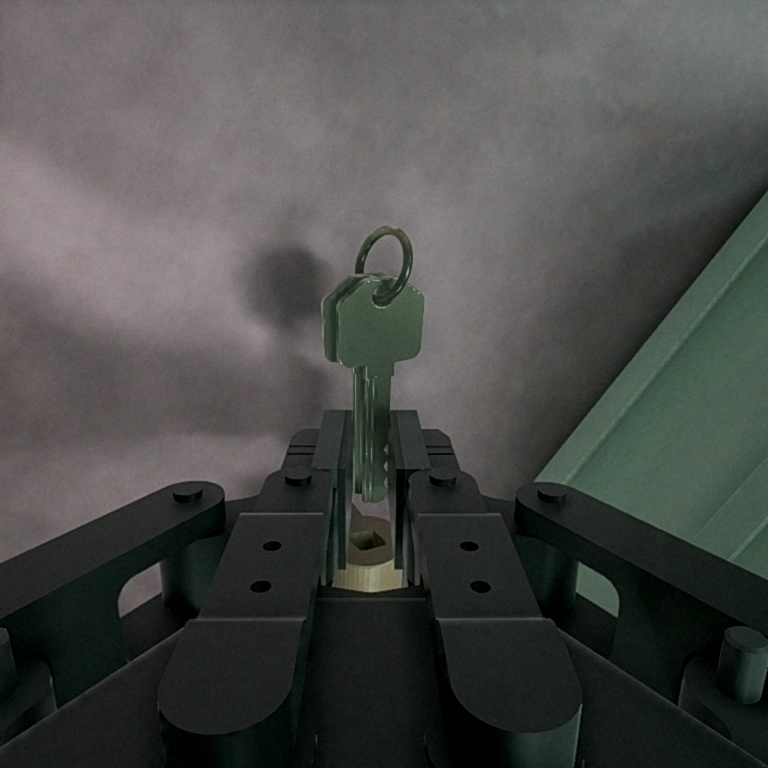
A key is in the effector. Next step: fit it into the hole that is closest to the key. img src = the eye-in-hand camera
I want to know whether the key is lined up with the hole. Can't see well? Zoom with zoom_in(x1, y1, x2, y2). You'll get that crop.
zoom_in(250, 360, 480, 590)
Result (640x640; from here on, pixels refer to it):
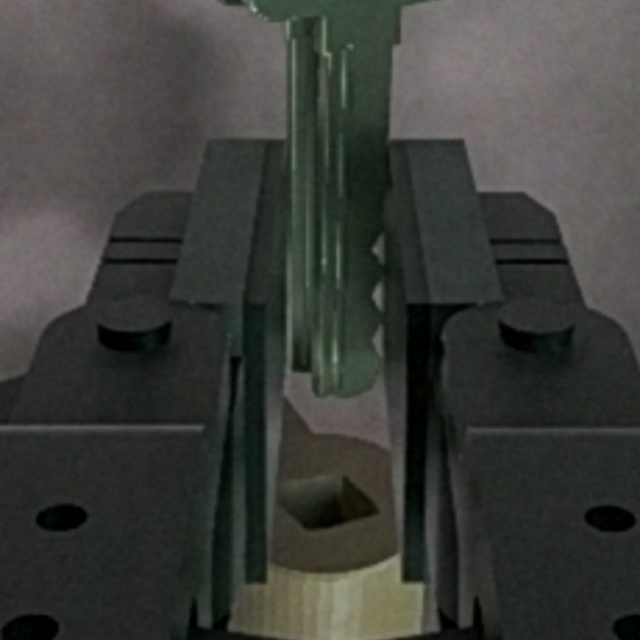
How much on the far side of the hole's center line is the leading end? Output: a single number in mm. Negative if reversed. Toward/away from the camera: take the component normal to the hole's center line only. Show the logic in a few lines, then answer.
Leading end at [329, 382], hole at [323, 499]
Gap along the axis ≈ 6.9 mm
Pushed straight in, it lands at [327, 440]
Its miss has a component of 59.2 px away from the camera
Scale that way ≈ 7.09 px/mm
Offset = 59.2 / 7.09 = 8.3 mm
=> 8.3
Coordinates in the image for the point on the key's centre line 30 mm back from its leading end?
[335, 102]
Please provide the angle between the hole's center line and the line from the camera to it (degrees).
49°
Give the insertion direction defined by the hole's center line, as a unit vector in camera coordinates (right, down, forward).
[-0.04, 0.89, 0.46]
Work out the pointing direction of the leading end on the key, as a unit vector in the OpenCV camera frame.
[-0.03, 0.88, 0.47]
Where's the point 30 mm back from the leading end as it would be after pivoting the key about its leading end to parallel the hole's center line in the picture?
[340, 100]
